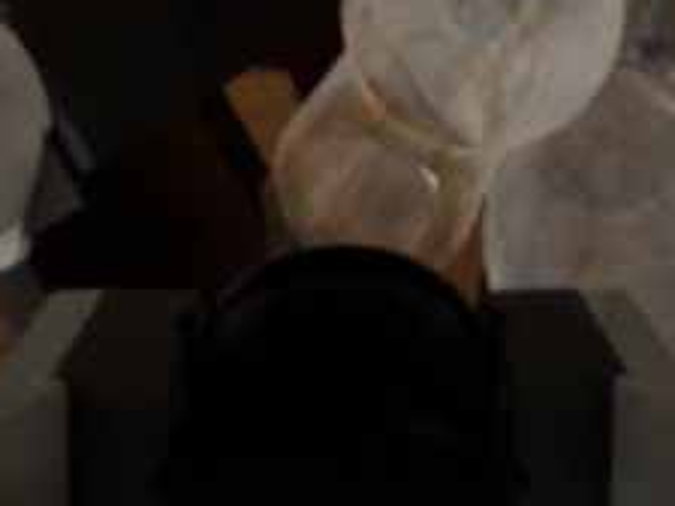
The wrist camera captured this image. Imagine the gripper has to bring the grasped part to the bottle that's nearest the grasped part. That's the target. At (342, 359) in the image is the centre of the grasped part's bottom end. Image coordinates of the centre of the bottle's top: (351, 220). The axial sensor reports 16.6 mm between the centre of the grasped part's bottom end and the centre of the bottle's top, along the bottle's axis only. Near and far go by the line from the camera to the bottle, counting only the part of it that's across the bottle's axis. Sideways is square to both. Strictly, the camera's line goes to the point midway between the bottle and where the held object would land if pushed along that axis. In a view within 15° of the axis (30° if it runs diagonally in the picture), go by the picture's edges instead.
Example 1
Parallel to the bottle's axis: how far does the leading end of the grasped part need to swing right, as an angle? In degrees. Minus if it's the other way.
20
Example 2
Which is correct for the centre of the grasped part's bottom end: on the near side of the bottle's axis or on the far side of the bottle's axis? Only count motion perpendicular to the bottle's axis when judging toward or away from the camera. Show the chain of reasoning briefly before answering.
Leading end at (342, 359), bottle at (351, 220)
Gap along the axis ≈ 16.6 mm
Pushed straight on, it lands at (376, 280)
Its miss has a component of 39.3 px to the far side
Scale that way ≈ 7.43 px/mm
Offset = 39.3 / 7.43 = 5.3 mm
So: far side
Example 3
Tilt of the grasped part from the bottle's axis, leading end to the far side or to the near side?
near side
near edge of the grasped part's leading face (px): (405, 252)
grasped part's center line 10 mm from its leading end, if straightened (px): (314, 423)
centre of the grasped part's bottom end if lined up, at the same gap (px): (311, 286)
